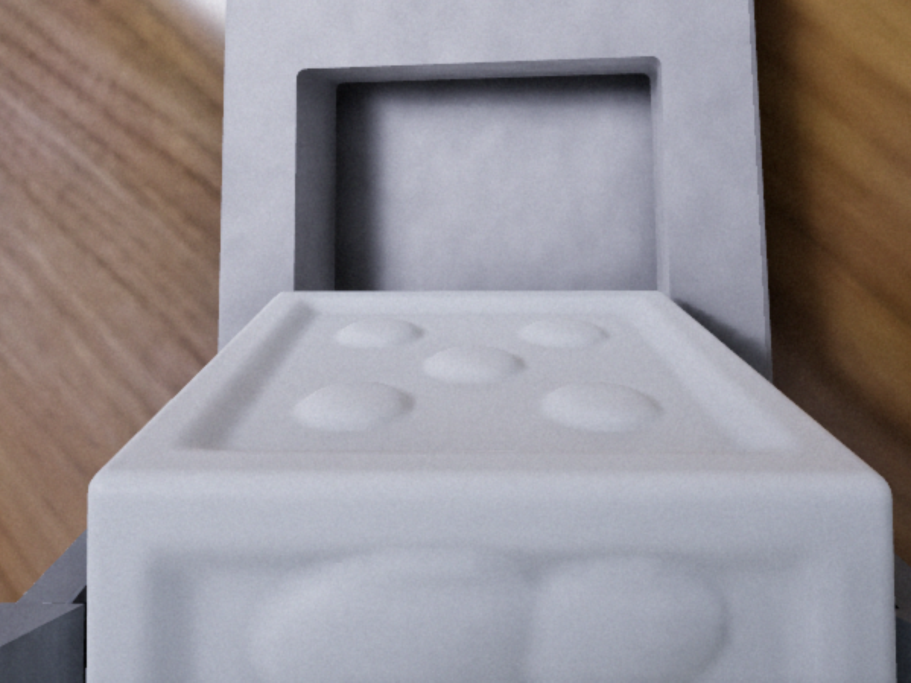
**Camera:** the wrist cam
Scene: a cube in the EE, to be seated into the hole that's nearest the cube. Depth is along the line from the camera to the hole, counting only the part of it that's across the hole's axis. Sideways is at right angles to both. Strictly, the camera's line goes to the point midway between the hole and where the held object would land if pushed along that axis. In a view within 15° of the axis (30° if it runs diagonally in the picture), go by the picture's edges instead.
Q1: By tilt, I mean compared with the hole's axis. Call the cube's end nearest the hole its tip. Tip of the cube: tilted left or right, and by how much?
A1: Left by 11°

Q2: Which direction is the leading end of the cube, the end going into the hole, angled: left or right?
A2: left

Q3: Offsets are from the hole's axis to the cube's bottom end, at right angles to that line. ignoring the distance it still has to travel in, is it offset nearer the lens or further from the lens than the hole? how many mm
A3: further from the lens, 26.1 mm

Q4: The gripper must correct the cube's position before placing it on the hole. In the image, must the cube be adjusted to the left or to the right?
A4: To the left

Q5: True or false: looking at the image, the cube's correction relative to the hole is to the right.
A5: False

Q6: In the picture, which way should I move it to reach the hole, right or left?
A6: left
